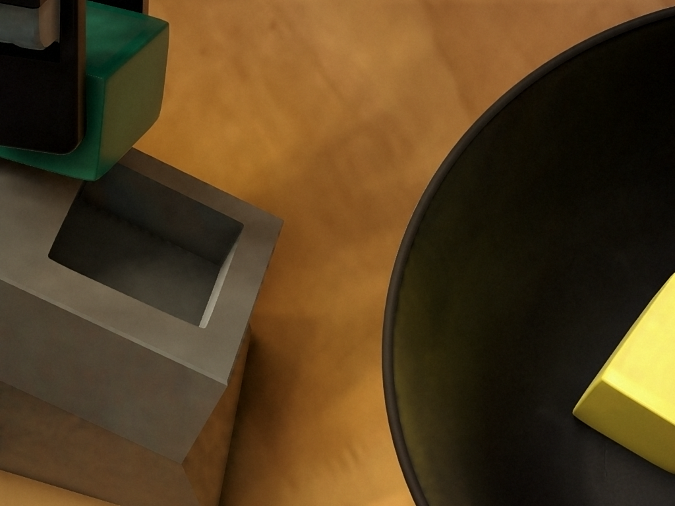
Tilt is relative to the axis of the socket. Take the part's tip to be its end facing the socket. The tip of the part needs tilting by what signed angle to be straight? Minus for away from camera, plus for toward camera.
-7°
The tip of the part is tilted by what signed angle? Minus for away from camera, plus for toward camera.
+7°
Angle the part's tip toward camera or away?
away
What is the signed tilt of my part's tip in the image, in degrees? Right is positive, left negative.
18°
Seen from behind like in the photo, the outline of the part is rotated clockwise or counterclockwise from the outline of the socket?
clockwise
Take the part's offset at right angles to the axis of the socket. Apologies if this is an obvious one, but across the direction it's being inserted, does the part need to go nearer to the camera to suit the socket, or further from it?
nearer
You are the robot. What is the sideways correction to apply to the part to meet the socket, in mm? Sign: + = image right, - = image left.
+27.5 mm
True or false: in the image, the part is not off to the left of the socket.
False
